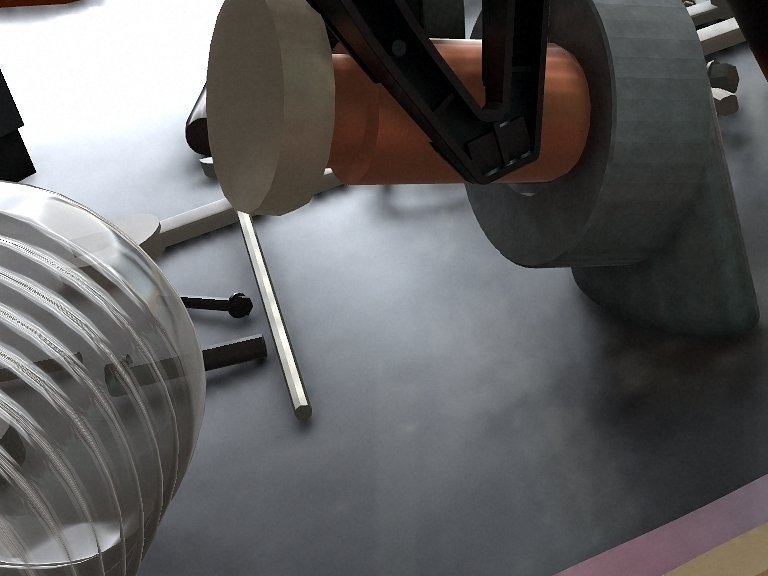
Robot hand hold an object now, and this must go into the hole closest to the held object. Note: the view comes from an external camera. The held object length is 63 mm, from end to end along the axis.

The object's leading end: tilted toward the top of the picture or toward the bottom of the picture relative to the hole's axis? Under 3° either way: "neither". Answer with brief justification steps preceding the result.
Leading end at (555, 112)
50 mm back along its center line: (308, 111)
If it were straight, that would be at (309, 108)
The difference has a component of 2.3 px toward the bottom of the picture
At about 5.8 px/mm, that's 2.3 / 5.8 = 0.4 mm
Its back end leans asin(0.4 / 50) = 0° that way
Answer: neither

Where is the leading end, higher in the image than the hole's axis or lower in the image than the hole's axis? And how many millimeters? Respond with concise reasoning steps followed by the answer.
Leading end at (555, 112), hole at (527, 116)
Gap along the axis ≈ 1.1 mm
Pushed straight in, it lands at (560, 112)
Its miss has a component of 4.7 px toward the top of the picture
Scale that way ≈ 5.26 px/mm
Offset = 4.7 / 5.26 = 0.9 mm
Answer: higher, 0.9 mm

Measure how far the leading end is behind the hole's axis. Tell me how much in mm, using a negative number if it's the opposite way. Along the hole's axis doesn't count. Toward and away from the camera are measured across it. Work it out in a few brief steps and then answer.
Leading end at (555, 112), hole at (527, 116)
Gap along the axis ≈ 1.1 mm
Pushed straight in, it lands at (560, 112)
Its miss has a component of 32.6 px toward the viewer
Scale that way ≈ 2.75 px/mm
Offset = 32.6 / 2.75 = 11.9 mm
Answer: -11.9

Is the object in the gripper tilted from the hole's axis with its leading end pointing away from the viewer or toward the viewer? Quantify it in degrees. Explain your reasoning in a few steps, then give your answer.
Leading end at (555, 112)
50 mm back along its center line: (308, 111)
If it were straight, that would be at (309, 108)
The difference has a component of 0.8 px away from the viewer
At about 2.24 px/mm, that's 0.8 / 2.24 = 0.4 mm
Its back end leans asin(0.4 / 50) = 0° that way
Answer: 0°
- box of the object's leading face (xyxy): [521, 45, 592, 179]
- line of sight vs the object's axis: 58°
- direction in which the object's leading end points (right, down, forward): [0.91, -0.04, 0.42]
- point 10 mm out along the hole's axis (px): (483, 116)
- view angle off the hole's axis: 59°
